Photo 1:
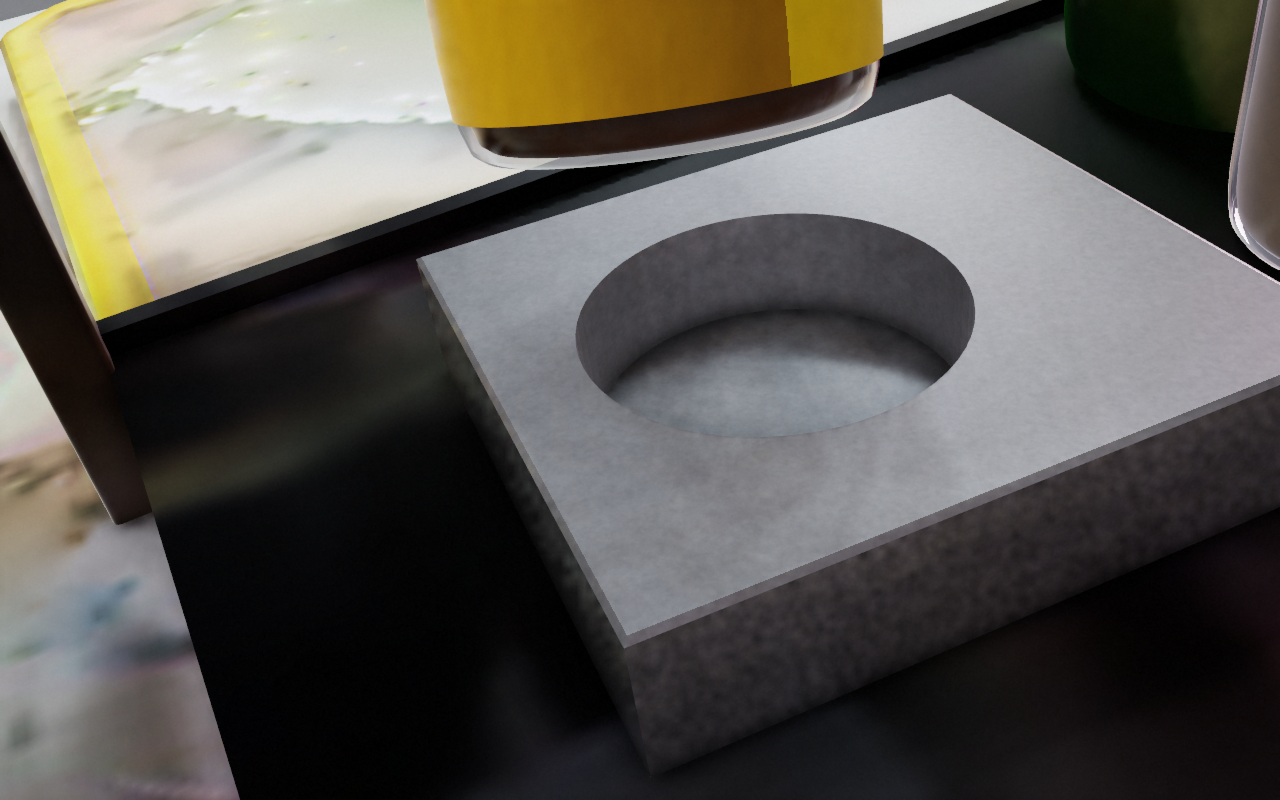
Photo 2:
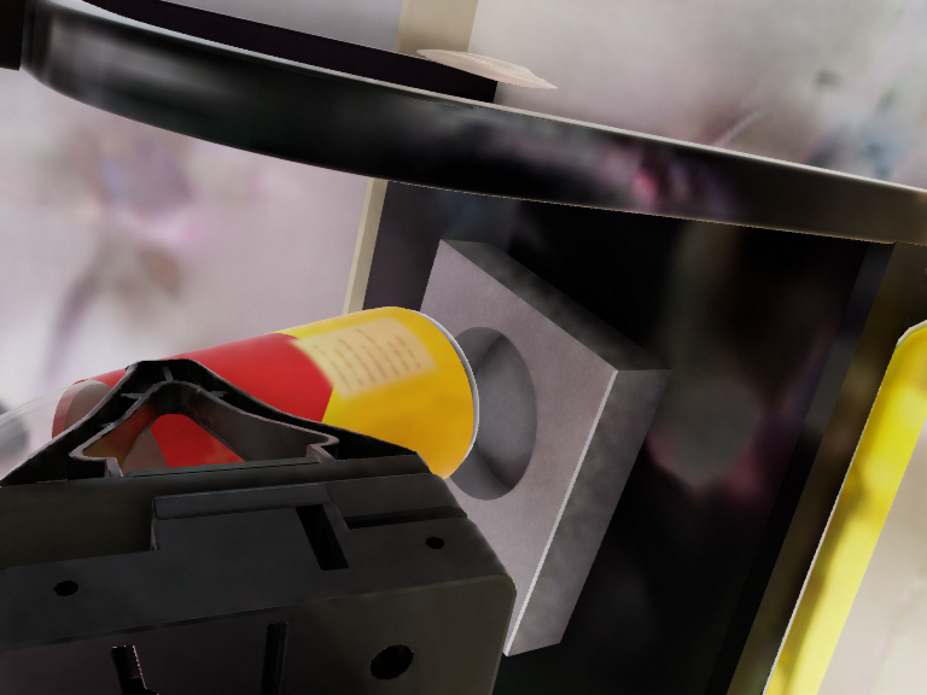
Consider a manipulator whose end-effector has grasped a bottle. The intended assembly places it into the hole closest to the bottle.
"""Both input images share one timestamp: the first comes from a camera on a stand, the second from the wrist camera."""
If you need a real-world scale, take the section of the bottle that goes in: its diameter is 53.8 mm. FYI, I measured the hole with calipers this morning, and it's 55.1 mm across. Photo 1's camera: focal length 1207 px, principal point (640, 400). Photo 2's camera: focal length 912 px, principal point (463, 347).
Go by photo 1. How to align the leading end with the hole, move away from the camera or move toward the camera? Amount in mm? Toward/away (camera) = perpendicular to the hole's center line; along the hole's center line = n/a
away, 1 mm

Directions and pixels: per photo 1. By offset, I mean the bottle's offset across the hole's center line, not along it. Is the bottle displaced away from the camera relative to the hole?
No

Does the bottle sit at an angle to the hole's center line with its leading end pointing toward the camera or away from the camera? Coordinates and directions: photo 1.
toward

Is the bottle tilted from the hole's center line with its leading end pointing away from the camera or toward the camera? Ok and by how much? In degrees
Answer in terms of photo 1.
toward, 17 degrees

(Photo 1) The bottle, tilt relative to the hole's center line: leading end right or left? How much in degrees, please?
right, 2 degrees

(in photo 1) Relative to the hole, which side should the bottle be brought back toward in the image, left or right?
Right
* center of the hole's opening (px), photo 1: (770, 311)
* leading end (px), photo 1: (671, 129)
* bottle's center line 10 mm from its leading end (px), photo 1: (660, 46)
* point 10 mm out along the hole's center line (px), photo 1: (765, 249)
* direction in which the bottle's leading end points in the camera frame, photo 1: [0.15, 0.93, 0.34]
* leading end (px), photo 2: (415, 392)
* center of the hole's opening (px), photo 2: (479, 413)
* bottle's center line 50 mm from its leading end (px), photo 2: (280, 440)
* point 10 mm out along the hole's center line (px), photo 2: (454, 414)
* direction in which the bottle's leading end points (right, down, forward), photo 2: [0.64, -0.20, 0.74]
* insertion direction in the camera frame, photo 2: [0.80, 0.00, 0.60]
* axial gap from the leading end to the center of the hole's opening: 29 mm
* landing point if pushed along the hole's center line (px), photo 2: (494, 389)
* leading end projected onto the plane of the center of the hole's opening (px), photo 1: (695, 323)

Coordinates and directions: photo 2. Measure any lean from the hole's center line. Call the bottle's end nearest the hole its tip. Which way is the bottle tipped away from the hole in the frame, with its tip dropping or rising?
rising

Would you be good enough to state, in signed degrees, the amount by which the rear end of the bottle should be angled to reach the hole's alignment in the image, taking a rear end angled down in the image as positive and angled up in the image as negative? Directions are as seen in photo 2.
-13°
